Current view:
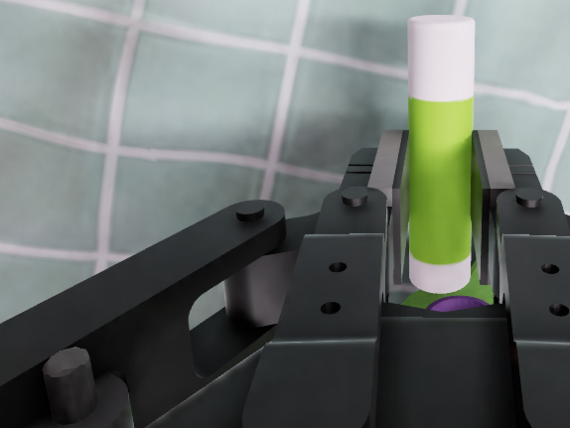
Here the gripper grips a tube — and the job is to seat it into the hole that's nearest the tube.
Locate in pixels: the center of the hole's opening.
[461, 318]
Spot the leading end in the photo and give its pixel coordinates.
[439, 278]
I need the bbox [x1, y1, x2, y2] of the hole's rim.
[427, 298, 494, 340]
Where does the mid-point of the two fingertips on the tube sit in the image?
[440, 176]
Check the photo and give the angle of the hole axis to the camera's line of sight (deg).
54 degrees
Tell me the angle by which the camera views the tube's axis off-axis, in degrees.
60 degrees
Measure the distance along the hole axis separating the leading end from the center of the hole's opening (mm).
7.3 mm
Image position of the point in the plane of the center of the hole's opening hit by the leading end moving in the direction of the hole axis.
[439, 301]
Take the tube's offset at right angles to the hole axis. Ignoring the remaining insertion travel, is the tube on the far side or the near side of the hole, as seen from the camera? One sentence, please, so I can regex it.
It is on the far side.
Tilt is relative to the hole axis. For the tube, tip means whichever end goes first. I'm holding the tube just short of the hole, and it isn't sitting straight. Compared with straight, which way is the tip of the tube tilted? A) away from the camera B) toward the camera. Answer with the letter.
B
